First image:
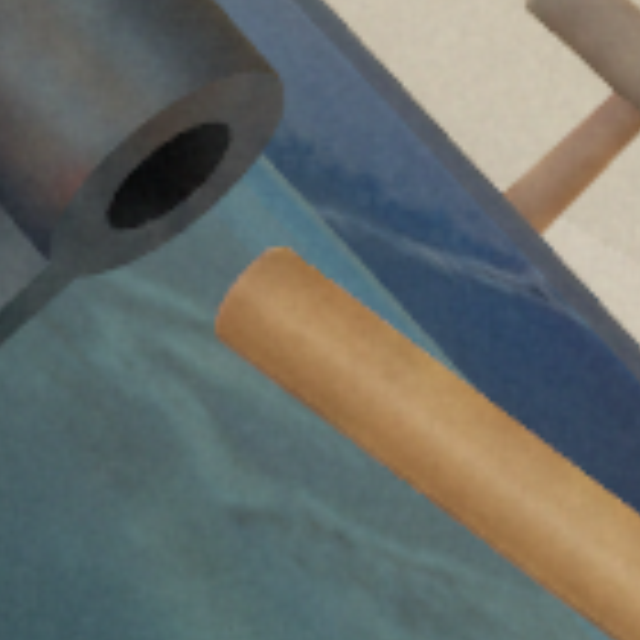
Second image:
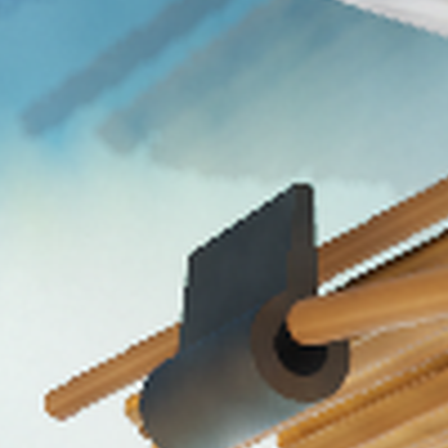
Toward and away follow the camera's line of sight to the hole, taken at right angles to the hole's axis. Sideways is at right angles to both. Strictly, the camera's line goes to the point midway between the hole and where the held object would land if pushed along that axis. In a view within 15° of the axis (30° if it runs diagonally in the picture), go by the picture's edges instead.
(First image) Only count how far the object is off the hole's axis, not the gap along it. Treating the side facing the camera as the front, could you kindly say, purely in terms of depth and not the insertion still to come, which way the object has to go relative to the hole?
Toward the front

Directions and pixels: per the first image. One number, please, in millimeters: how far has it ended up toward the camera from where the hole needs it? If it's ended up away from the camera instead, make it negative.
-3.2 mm

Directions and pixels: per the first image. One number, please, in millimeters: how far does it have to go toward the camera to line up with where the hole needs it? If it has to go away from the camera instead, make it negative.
+3.2 mm

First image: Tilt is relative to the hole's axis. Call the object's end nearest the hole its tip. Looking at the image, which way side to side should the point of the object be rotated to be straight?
Right

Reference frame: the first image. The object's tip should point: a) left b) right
b

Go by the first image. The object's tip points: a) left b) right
a
